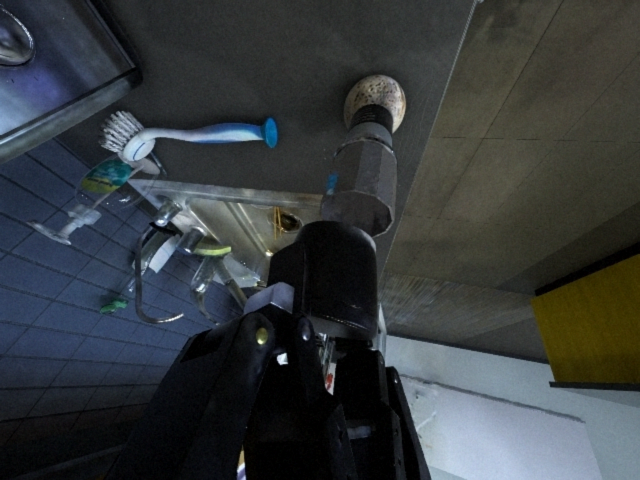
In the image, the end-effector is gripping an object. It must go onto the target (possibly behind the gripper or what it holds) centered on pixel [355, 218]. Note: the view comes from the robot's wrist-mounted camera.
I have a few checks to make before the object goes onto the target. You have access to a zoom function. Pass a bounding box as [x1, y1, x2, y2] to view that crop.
[210, 110, 450, 350]
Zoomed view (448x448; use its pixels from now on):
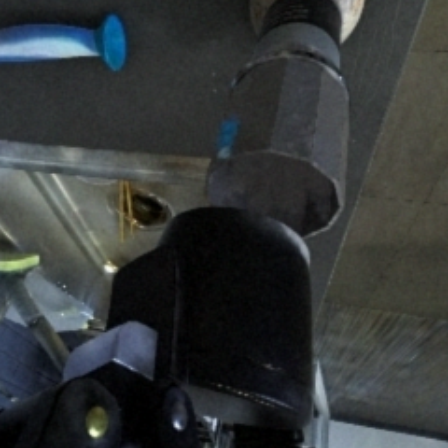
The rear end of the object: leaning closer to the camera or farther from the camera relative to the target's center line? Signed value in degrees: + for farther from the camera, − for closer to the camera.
1
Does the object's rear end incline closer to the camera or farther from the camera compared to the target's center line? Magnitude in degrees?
Farther, 1°
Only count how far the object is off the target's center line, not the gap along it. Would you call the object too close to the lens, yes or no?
No
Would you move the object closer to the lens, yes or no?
Yes
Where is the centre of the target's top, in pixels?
(270, 201)
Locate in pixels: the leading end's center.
(234, 248)
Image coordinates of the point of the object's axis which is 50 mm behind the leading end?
(201, 398)
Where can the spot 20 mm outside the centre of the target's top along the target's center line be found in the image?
(262, 248)
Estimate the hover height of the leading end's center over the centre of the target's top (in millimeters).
18.2 mm
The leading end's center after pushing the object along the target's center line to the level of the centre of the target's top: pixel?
(244, 207)
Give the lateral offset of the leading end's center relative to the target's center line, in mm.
11.0 mm
